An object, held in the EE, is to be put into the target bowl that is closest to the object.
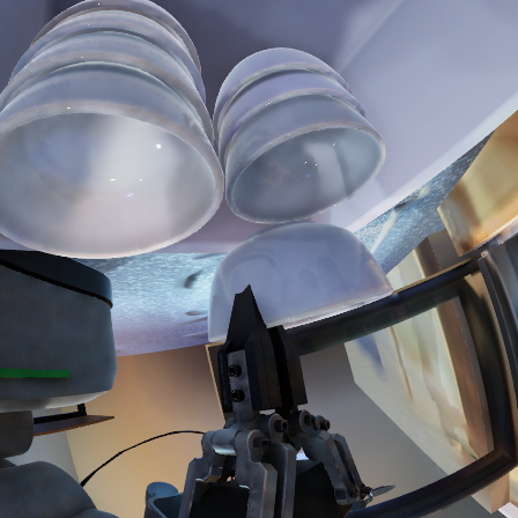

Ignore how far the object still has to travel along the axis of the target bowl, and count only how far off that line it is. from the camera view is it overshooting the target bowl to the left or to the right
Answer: to the left
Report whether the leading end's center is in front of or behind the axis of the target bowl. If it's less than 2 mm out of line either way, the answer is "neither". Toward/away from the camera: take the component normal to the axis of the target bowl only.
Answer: behind
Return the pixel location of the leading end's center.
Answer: (280, 239)
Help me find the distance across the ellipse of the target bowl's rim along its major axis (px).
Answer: 158
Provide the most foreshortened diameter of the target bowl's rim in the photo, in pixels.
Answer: 79
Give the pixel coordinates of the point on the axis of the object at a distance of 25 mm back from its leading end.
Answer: (290, 276)
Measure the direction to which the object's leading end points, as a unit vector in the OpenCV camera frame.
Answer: [-0.22, -0.88, 0.42]
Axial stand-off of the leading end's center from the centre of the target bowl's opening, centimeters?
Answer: 2.87 cm
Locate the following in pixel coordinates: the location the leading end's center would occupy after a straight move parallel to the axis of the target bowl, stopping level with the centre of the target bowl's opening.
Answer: (269, 202)
